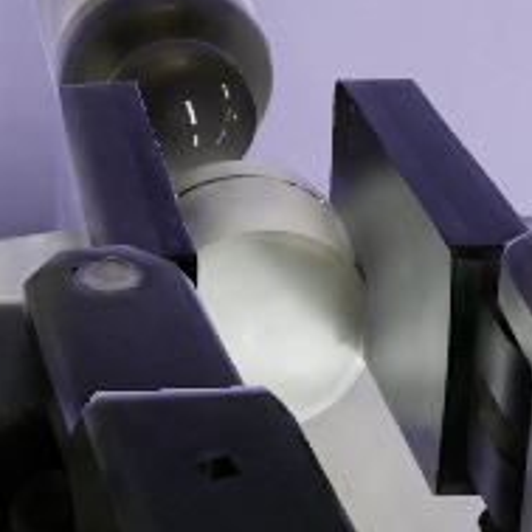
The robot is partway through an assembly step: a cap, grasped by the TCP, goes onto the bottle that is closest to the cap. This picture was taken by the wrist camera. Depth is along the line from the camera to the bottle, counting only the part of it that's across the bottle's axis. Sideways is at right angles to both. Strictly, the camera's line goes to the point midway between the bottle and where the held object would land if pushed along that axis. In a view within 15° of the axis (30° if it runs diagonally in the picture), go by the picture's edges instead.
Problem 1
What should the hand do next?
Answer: Swing the cap's back end 4 deg away from the viewer, pivoting on its leading end. Shift the cap 1.7 mm toward the viewer. Then push it straight on.
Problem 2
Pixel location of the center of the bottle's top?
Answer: (181, 126)
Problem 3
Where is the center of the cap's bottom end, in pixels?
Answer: (231, 261)
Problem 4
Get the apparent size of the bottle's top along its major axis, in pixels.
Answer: 154
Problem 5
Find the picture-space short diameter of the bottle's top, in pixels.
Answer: 132
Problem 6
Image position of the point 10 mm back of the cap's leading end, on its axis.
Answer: (251, 315)
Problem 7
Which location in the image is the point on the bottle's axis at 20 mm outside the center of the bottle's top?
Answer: (217, 224)
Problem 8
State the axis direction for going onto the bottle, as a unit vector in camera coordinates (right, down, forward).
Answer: [-0.06, -0.45, 0.89]
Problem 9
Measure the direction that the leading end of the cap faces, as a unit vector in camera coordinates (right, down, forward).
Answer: [-0.04, -0.40, 0.92]
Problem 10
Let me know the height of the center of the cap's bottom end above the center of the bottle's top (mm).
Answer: 24.2
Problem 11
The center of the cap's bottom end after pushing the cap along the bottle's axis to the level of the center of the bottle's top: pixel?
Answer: (186, 139)
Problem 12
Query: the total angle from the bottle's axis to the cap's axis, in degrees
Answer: 4
